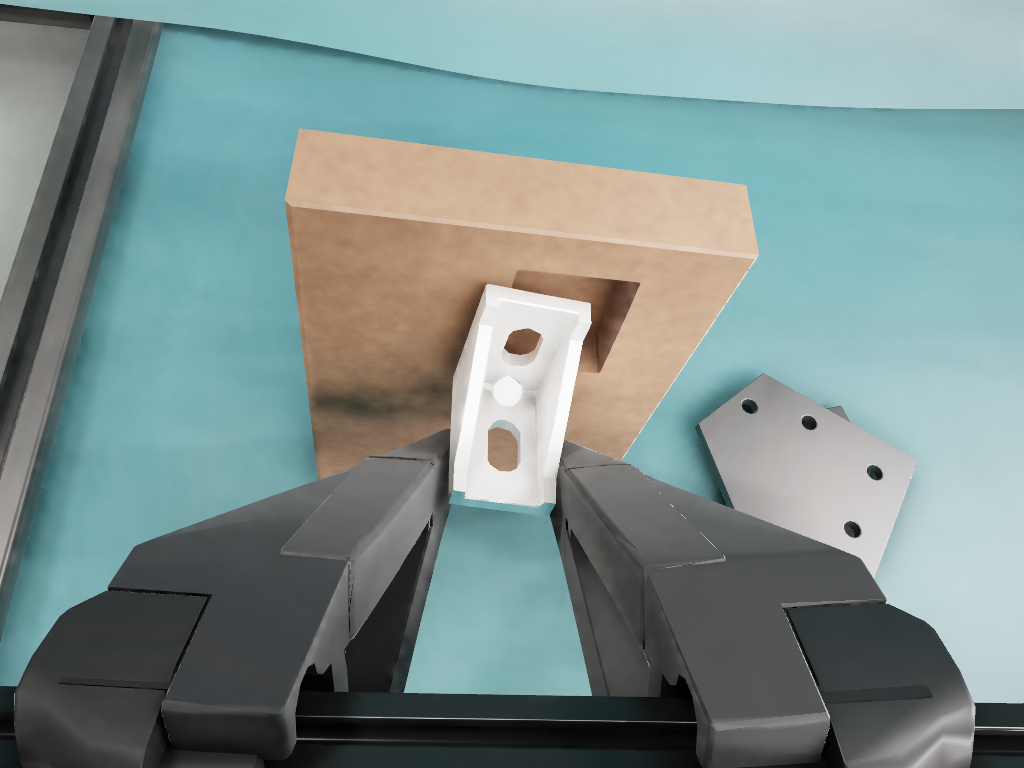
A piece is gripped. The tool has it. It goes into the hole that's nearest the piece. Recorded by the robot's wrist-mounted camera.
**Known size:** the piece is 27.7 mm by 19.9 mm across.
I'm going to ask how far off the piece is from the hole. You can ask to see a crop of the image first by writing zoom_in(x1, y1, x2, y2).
zoom_in(320, 190, 710, 580)
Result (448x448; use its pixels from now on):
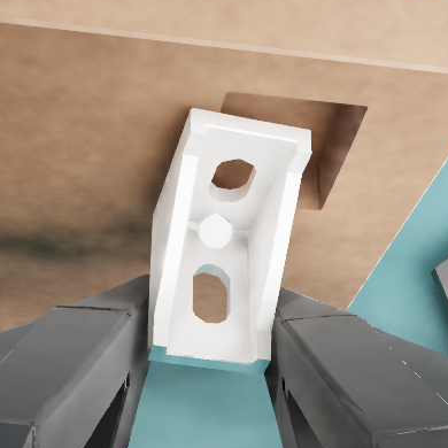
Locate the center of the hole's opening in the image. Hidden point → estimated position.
x=276, y=156
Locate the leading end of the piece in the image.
x=228, y=174
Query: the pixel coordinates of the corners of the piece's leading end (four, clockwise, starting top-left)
x=186, y=106, x=314, y=129, x=264, y=232, x=152, y=215
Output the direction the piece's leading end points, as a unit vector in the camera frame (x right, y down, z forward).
[0.01, -0.81, 0.59]
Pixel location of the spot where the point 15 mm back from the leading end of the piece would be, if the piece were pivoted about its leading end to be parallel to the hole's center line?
x=228, y=257
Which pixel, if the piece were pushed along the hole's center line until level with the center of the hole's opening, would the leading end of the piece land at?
x=228, y=159
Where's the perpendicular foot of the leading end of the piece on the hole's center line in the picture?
x=276, y=172
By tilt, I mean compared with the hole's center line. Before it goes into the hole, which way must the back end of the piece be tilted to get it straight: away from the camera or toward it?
The back end must be tilted 6° away from the camera.
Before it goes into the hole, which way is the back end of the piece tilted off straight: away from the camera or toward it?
The back end is tilted 6° toward the camera.
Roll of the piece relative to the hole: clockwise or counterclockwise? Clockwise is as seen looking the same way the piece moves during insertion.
clockwise
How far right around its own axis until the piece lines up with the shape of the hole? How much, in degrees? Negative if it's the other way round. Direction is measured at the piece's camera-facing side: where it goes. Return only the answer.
-5
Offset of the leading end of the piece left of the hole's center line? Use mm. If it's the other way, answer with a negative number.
7.7
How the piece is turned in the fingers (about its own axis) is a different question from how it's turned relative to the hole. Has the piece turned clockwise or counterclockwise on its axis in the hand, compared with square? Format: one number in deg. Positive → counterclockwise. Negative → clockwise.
-13
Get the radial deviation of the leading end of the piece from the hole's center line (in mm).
7.7
